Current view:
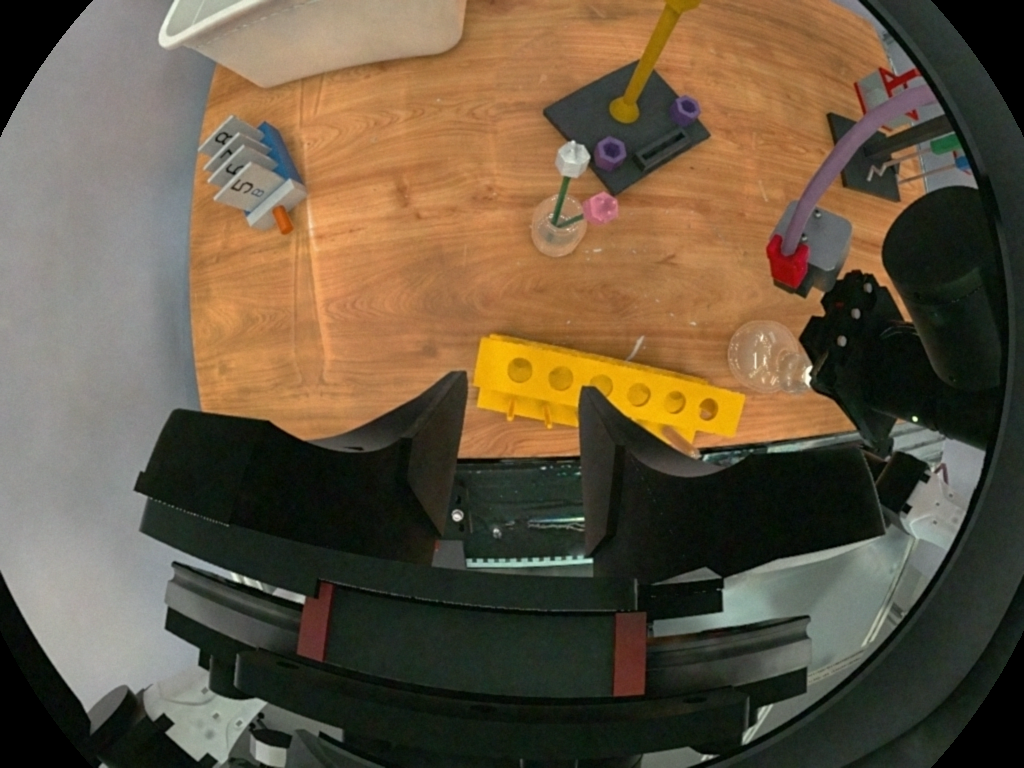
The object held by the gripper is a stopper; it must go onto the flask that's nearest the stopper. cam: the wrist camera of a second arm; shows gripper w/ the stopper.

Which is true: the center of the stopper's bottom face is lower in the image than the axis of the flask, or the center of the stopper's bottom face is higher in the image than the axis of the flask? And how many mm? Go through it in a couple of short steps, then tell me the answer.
Leading end at (791, 372), flask at (787, 361)
Gap along the axis ≈ 14.5 mm
Pushed straight on, it lands at (782, 370)
Its miss has a component of 10.2 px toward the bottom of the picture
Scale that way ≈ 1.04 px/mm
Offset = 10.2 / 1.04 = 9.8 mm
Final answer: lower, 9.8 mm

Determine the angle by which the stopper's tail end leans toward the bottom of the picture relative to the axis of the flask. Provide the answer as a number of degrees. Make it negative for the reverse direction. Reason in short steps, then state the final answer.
Leading end at (791, 372)
20 mm back along its center line: (803, 375)
If it were straight, that would be at (804, 376)
The difference has a component of 1.1 px toward the top of the picture
At about 1.13 px/mm, that's 1.1 / 1.13 = 1.0 mm
Its tail end leans asin(1.0 / 20) = 3° that way, so its leading end points toward the bottom of the picture
Final answer: -3

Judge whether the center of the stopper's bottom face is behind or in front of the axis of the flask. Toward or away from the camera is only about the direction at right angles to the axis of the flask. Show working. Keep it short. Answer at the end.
Leading end at (791, 372), flask at (787, 361)
Gap along the axis ≈ 14.5 mm
Pushed straight on, it lands at (782, 370)
Its miss has a component of 2.5 px toward the viewer
Scale that way ≈ 0.77 px/mm
Offset = 2.5 / 0.77 = 3.2 mm
Final answer: in front
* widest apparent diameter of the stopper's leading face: 42 px
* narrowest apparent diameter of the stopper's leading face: 30 px
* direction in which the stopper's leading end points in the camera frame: [0.05, -0.12, 0.99]
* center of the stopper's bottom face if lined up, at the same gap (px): (795, 363)
